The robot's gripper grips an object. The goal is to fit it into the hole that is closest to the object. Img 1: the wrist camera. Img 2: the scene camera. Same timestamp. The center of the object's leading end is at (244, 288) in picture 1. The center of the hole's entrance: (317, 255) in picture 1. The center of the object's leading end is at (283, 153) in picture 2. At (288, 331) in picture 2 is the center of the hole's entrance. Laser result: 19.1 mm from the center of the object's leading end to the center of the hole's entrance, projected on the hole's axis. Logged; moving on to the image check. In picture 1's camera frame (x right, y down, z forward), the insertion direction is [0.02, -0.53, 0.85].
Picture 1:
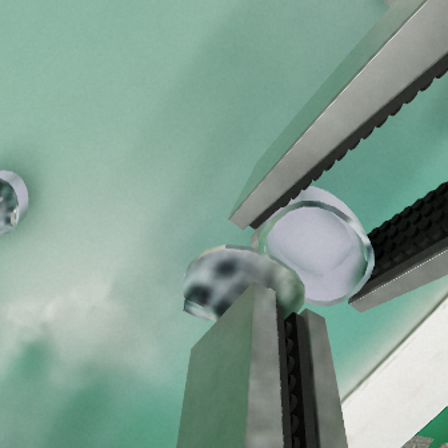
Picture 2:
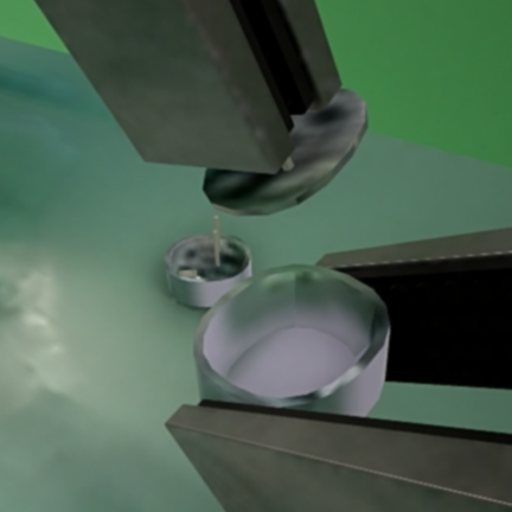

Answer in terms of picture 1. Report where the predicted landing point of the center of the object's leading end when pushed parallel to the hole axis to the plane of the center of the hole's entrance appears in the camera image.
(244, 252)
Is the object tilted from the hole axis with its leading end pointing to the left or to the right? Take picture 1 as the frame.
right
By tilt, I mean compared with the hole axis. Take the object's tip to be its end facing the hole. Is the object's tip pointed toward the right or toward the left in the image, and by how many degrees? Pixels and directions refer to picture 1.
Toward the right, 3°
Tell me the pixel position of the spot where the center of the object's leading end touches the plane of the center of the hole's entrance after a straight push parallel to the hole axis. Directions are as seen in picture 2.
(285, 252)
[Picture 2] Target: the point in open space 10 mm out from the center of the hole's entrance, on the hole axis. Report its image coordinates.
(287, 282)
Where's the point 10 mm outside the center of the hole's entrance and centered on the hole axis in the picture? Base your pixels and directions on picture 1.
(322, 273)
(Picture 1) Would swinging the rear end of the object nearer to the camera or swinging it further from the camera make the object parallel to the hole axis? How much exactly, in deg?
nearer, 18 degrees
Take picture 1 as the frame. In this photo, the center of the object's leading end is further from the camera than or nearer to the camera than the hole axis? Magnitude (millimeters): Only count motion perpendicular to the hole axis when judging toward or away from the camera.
nearer, 3.0 mm
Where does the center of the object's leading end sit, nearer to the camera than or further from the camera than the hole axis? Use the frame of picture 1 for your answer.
nearer
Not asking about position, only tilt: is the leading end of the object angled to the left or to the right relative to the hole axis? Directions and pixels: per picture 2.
right
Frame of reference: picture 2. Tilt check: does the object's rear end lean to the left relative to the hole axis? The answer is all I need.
yes
